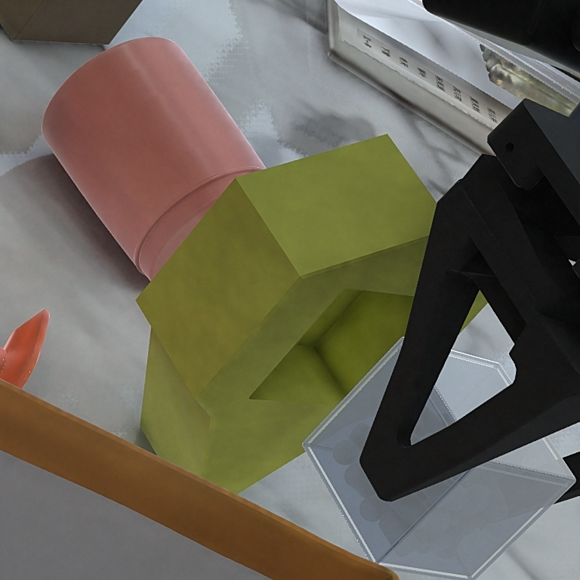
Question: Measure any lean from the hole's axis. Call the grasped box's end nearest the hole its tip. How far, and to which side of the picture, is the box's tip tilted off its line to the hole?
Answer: 2° to the right
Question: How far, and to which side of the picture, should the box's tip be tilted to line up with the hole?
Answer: 2° to the left
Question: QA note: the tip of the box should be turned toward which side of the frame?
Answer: Left
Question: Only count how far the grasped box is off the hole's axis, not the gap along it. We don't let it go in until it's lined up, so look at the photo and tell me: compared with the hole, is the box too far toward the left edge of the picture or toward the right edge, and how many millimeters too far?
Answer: Toward the right edge, 4 mm
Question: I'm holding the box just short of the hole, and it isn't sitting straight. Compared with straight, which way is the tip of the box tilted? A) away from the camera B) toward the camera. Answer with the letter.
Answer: A
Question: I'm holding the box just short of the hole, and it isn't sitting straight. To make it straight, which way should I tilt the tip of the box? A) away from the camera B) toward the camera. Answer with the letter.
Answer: B
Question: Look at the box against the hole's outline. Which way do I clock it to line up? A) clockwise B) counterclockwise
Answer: B
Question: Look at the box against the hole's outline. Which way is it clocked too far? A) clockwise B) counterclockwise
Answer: A
